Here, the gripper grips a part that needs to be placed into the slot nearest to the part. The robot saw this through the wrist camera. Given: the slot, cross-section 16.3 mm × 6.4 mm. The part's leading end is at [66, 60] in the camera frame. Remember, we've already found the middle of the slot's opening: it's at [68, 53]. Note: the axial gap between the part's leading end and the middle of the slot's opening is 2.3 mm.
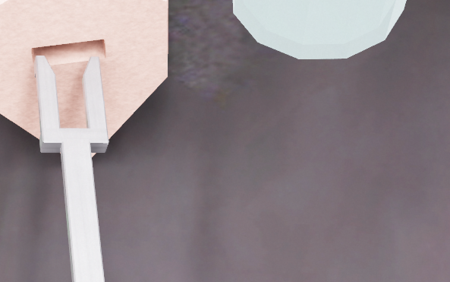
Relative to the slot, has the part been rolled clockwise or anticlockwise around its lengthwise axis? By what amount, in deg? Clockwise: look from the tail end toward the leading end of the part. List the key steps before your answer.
Across its leading end, its midline runs from [34, 60] to [97, 61]
Matched to the slot, that would run from [34, 64] to [98, 57]
So it's rolled about 12° clockwise
Final answer: clockwise, 12 deg
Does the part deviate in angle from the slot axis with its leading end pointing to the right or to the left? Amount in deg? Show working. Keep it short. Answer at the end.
Leading end at [66, 60]
30 mm back along its center line: [77, 180]
If it were straight, that would be at [79, 173]
The difference has a component of 1.8 px to the left
At about 4.88 px/mm, that's 1.8 / 4.88 = 0.4 mm
Its tail end leans asin(0.4 / 30) = 1° that way, so its leading end points to the right
Final answer: right, 1 deg
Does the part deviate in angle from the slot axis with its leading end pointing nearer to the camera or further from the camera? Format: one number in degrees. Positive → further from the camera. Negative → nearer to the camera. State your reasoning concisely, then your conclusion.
If it were straight, the part would be seen about 49° from end-on
It's seen about 54° from end-on
Its tail end leans 54 - 49 = 5° further from the camera, so its leading end points nearer to the camera
Final answer: -5
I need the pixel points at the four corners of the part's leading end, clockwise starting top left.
[35, 54], [99, 55], [96, 66], [33, 65]
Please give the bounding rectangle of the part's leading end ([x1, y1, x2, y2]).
[33, 54, 99, 66]
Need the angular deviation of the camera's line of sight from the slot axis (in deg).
49 deg
